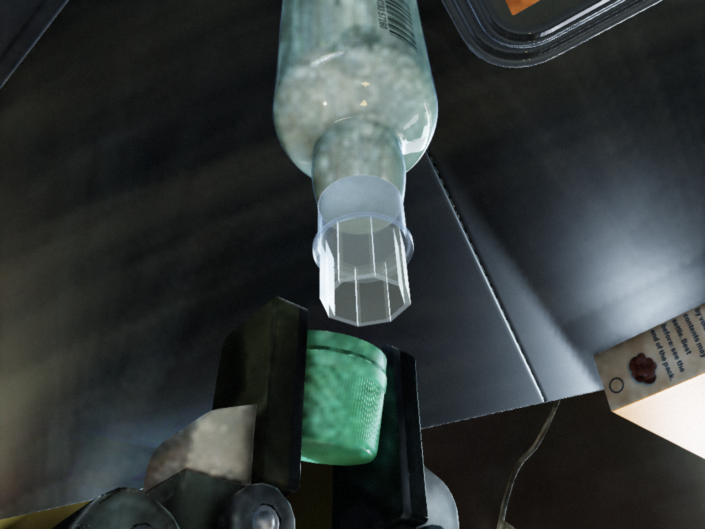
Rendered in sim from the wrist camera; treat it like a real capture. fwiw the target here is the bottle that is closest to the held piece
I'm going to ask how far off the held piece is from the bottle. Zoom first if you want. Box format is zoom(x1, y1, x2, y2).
zoom(180, 229, 480, 529)
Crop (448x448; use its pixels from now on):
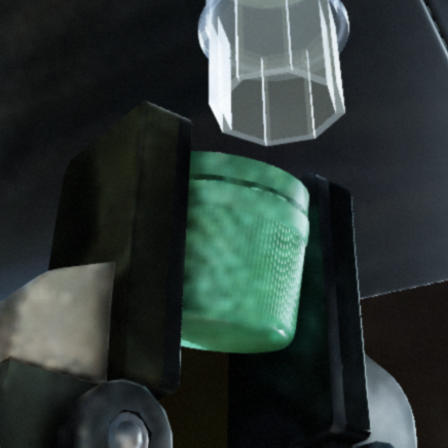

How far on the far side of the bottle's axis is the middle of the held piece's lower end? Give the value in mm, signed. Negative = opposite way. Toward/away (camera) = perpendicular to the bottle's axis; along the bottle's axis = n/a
2.5

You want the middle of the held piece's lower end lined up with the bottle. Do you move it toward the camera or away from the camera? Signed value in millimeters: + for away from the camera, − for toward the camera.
-2.5

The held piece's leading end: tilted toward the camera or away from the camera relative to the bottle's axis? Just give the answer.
toward

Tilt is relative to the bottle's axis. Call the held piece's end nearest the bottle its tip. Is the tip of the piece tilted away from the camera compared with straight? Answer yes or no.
no

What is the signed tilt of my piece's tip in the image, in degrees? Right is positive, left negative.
9°

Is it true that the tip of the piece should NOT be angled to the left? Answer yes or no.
no
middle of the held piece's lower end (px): (223, 185)
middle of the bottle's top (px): (277, 108)
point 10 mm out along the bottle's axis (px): (281, 165)
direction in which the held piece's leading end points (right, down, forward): [0.13, -0.86, 0.48]
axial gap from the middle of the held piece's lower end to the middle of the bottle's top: 11.6 mm
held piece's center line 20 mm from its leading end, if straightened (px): (224, 318)
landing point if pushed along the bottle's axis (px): (222, 119)
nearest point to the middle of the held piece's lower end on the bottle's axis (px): (281, 174)
